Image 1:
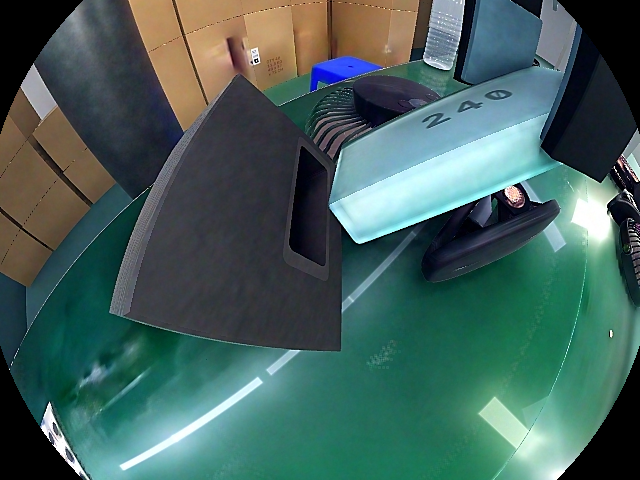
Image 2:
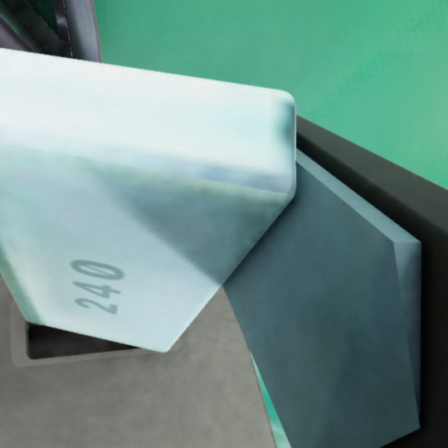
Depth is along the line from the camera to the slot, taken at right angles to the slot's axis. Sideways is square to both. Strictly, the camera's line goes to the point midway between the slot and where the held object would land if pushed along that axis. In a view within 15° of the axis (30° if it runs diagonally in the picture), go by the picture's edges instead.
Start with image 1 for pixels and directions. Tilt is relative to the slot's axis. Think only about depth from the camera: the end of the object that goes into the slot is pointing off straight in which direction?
Toward the camera
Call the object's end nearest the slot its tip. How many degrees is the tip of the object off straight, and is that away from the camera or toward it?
4°, toward the camera
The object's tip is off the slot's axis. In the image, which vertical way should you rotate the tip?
Up
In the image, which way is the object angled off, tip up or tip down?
Tip down
